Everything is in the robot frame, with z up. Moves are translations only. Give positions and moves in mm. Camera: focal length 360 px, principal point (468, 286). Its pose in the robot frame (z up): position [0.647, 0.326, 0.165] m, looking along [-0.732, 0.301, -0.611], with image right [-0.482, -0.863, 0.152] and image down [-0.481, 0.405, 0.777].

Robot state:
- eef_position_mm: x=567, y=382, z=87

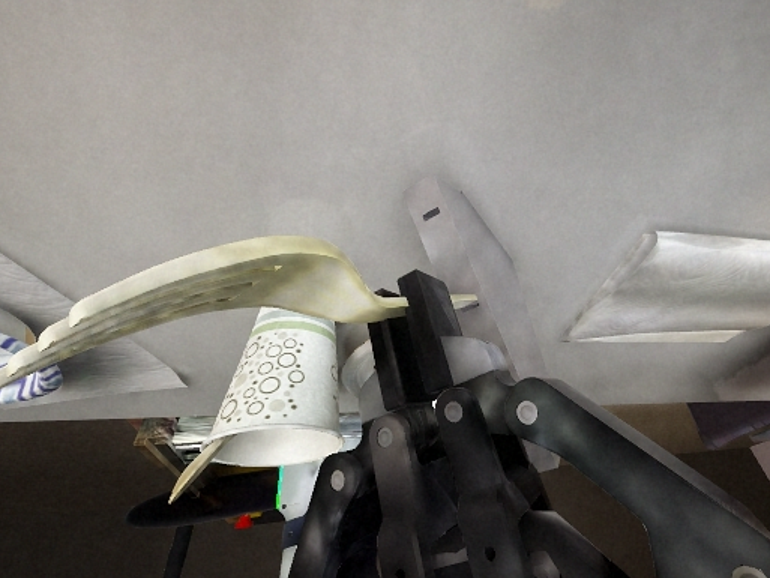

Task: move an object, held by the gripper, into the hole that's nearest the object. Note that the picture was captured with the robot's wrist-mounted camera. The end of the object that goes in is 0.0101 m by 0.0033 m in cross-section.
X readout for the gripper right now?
567
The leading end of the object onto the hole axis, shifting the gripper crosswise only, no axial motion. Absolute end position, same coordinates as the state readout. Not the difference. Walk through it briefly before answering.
Now at x=567, y=382, z=87
Move by x=-1, y=5, z=1
x: 567 - 1 = 566
y: 382 + 5 = 387
z: 87 + 1 = 88
So: x=566, y=387, z=88
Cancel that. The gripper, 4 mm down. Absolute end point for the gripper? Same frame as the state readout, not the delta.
x=567, y=382, z=83
